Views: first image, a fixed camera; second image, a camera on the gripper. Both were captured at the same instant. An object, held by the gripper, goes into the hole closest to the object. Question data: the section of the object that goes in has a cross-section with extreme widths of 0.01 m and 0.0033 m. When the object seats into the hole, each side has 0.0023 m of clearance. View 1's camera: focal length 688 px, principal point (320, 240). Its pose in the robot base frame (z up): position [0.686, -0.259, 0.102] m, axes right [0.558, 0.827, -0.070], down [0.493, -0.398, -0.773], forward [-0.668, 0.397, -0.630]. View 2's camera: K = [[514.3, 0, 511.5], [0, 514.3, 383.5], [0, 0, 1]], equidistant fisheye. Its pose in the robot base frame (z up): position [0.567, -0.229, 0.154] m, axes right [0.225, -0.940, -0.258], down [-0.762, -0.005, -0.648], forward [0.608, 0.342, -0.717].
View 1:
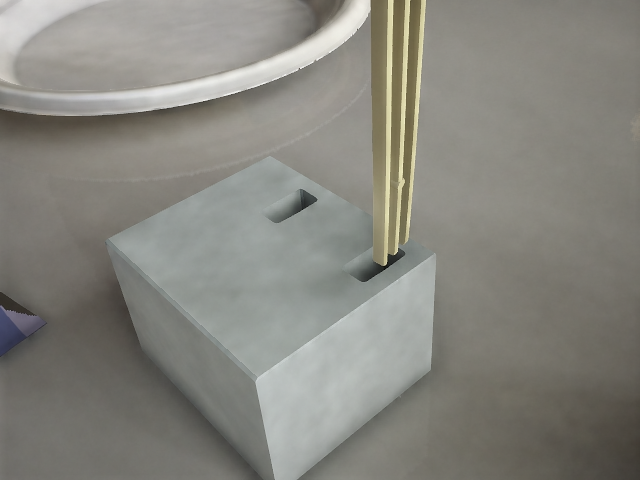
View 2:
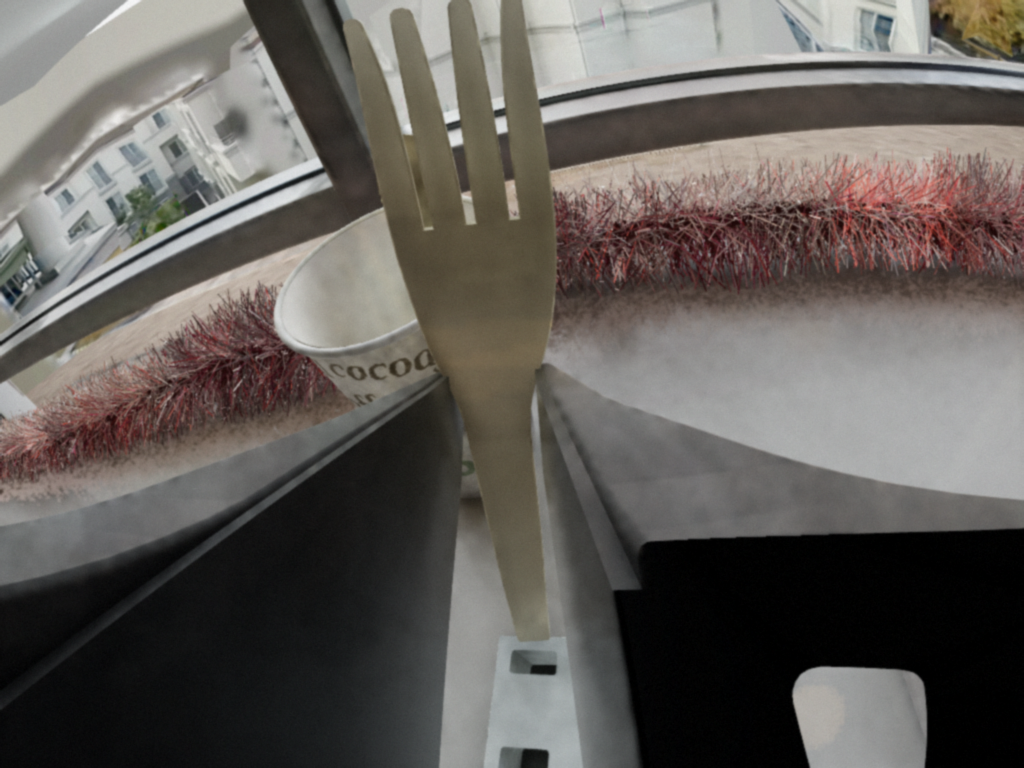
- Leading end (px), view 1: (390, 251)
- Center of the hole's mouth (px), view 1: (374, 260)
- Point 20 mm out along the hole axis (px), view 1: (372, 189)
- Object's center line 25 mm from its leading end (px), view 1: (394, 171)
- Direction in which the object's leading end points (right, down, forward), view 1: [0.05, 0.61, 0.79]
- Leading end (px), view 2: (534, 636)
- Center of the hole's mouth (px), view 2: (533, 662)
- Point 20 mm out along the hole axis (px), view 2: (516, 649)
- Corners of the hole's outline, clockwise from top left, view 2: (511, 649), (557, 650), (555, 675), (509, 673)
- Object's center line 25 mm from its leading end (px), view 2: (527, 598)
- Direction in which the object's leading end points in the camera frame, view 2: [0.10, 0.78, 0.62]
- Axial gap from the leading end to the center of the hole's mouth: 7.6 mm
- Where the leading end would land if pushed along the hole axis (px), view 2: (539, 641)
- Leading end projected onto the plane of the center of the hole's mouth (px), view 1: (391, 277)
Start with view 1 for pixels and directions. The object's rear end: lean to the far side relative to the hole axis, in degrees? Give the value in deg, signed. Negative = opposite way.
-12.8
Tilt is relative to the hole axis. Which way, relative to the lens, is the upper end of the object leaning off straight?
Toward the lens
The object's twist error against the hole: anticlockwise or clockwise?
The twist error is anticlockwise.
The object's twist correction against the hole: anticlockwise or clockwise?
The twist correction is clockwise.
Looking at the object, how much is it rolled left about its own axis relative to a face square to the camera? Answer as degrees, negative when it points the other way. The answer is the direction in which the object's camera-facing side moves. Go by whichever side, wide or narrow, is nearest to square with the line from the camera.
33.5
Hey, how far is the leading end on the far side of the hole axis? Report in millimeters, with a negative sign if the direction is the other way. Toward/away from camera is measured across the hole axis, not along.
-5.7
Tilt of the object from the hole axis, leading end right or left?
Left
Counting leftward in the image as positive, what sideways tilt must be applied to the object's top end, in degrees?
1.7°
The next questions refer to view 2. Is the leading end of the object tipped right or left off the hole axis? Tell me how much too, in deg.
8.8° left
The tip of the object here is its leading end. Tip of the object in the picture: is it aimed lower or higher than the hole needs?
lower
